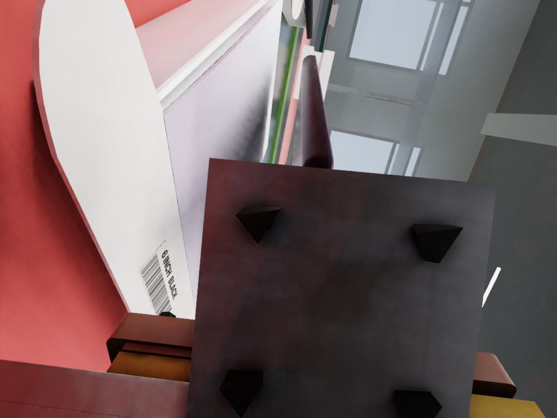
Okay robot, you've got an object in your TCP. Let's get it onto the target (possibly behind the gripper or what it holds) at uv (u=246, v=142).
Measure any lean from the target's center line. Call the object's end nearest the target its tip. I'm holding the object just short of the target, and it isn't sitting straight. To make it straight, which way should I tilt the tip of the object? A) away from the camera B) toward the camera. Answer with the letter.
A
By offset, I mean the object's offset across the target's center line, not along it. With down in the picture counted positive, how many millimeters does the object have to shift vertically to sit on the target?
-19.7 mm
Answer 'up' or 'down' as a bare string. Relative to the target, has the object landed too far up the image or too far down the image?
down
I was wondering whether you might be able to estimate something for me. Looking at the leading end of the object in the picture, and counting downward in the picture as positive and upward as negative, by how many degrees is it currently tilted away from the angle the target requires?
+7°
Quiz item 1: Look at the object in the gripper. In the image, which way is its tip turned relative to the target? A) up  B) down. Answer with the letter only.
B
